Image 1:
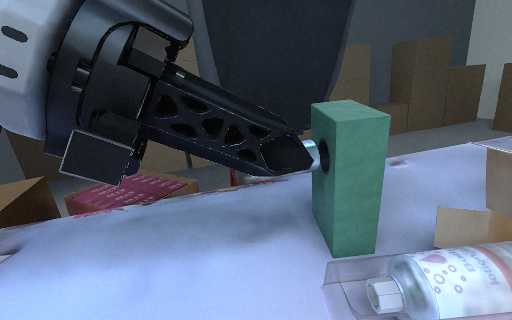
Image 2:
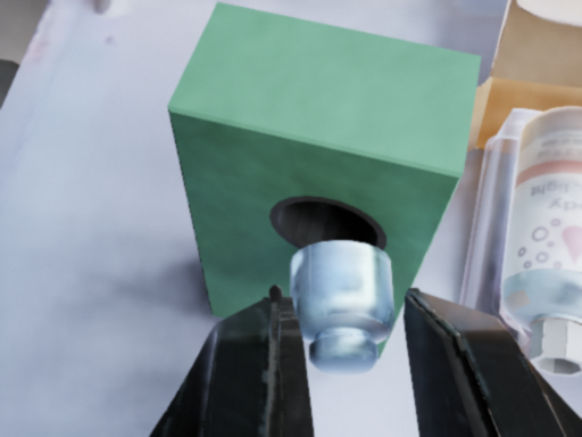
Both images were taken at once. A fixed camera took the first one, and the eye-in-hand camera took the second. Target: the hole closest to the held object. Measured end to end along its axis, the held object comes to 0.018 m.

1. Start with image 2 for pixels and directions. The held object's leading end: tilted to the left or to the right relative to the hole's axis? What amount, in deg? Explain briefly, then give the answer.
Leading end at (340, 263)
10 mm back along its center line: (342, 317)
If it were straight, that would be at (327, 315)
The difference has a component of 15.0 px to the right
At about 6.07 px/mm, that's 15.0 / 6.07 = 2.5 mm
Its rear end leans asin(2.5 / 10) = 14° that way, so its leading end points to the left
Final answer: Left, 14 degrees
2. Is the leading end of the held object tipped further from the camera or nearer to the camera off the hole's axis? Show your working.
Leading end at (340, 263)
10 mm back along its center line: (342, 317)
If it were straight, that would be at (327, 315)
The difference has a component of 0.8 px nearer to the camera
At about 2.36 px/mm, that's 0.8 / 2.36 = 0.3 mm
Its rear end leans asin(0.3 / 10) = 2° that way, so its leading end points further from the camera
Final answer: Further
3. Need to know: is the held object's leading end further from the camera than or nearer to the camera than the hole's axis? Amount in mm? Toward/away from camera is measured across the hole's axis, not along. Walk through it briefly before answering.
Image 2: leading end at (340, 263), hole at (327, 230)
Image 1: leading end at (312, 154), hole at (323, 156)
Let g be the gap along the axis, d the offset away from image 2's camera, and s the offset to the right in image 2
s ≈ 3.8 mm
In image 2 it looks 4.9 mm out along the axis: 0.87 g + 0.5 d - 0.01 s = 4.9
In image 1 it looks -1.6 mm across the axis (down is positive): 0.9 d + 0.45 s = -1.6
Solving: g = 7.8 mm, d = -3.7 mm
Final answer: Nearer, 3.7 mm
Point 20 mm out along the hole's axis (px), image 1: (289, 160)
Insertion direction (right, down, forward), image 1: [0.99, -0.12, 0.01]
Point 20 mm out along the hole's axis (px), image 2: (300, 329)
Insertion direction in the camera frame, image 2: [0.26, -0.83, 0.50]
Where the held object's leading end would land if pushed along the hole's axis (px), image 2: (350, 226)
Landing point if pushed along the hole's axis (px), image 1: (326, 153)
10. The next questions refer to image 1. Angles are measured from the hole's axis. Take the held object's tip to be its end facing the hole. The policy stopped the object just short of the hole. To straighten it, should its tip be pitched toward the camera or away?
Its tip should be pitched toward the camera.
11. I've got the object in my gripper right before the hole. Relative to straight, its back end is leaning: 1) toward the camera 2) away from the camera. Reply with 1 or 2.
1
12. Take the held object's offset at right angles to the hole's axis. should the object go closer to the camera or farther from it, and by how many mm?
farther from the camera, 5.0 mm
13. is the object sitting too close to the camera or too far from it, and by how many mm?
too close to the camera, 5.0 mm
